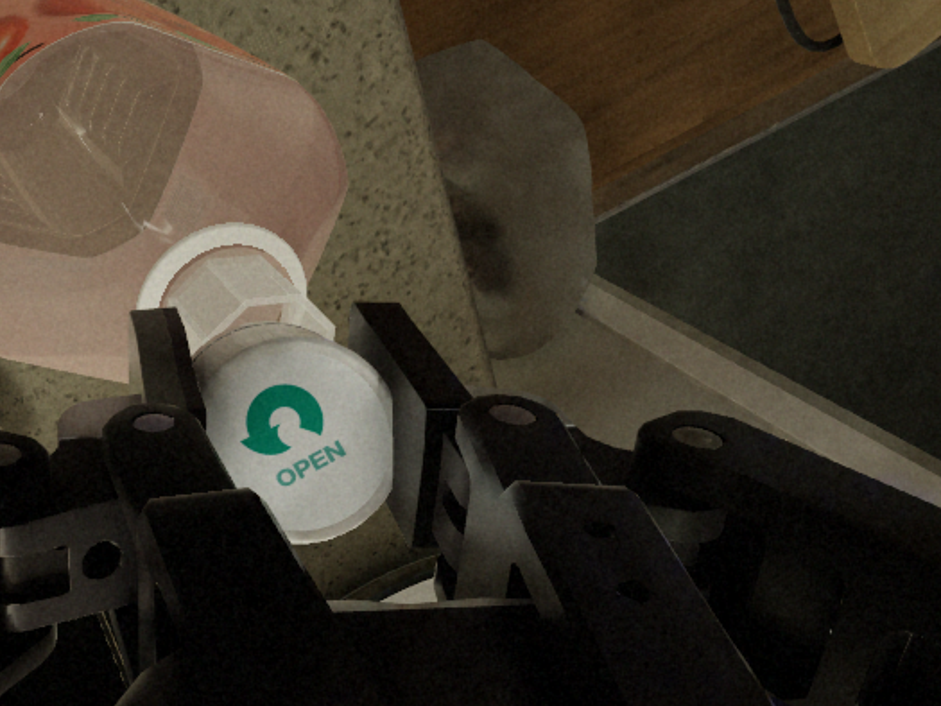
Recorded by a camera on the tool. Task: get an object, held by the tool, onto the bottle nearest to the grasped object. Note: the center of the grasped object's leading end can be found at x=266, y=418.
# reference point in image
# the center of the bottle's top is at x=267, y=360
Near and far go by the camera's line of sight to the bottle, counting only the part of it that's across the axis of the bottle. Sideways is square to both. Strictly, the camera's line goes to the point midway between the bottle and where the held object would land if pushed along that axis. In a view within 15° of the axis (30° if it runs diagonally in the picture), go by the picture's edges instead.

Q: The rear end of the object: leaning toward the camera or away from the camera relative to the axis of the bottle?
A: Toward

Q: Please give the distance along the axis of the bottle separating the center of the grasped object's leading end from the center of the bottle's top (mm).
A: 9

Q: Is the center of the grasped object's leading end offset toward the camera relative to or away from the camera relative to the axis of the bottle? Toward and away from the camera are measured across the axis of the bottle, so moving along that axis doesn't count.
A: Away

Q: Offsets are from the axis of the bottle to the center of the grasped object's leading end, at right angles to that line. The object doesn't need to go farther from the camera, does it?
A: No, it doesn't.

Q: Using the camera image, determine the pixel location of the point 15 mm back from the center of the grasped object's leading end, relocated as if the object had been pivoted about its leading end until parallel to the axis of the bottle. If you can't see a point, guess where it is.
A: x=308, y=469

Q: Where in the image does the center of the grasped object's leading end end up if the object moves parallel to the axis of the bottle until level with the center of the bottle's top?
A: x=243, y=391

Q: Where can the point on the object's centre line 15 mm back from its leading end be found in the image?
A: x=284, y=436

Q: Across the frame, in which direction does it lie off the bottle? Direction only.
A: left

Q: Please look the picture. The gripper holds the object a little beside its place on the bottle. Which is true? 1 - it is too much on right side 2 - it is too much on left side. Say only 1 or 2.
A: 2
